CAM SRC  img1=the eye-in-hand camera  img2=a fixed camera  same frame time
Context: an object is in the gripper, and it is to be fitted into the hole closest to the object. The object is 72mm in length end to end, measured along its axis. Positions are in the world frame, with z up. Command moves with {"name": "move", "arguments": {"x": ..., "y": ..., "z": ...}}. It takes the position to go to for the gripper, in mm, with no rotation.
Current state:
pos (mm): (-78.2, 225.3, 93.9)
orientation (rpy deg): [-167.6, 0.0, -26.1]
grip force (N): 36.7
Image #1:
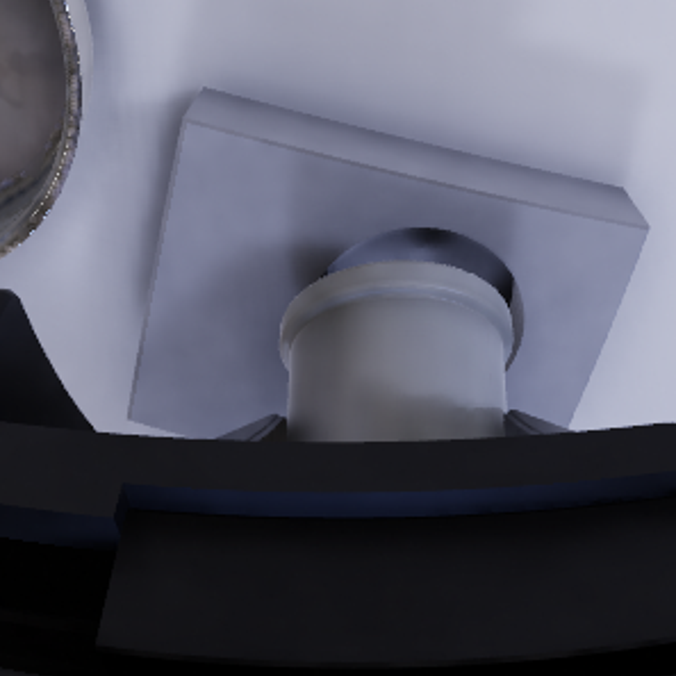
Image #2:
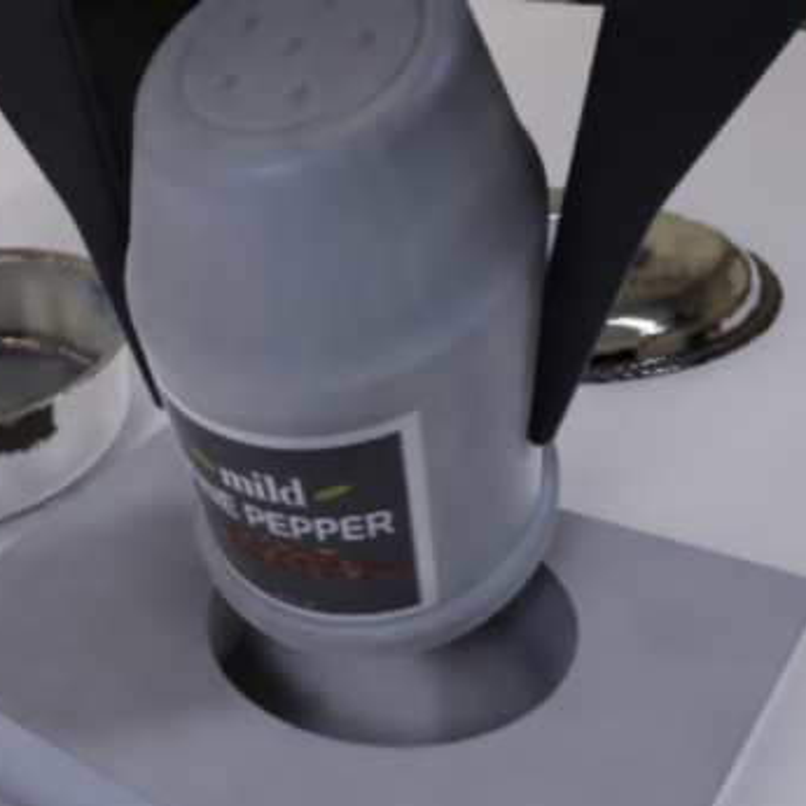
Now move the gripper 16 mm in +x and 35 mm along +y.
{"name": "move", "arguments": {"x": -62.2, "y": 260.3, "z": 93.9}}
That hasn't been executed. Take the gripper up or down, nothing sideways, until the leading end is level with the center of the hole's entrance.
{"name": "move", "arguments": {"x": -78.2, "y": 225.3, "z": 81.5}}
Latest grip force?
36.7 N
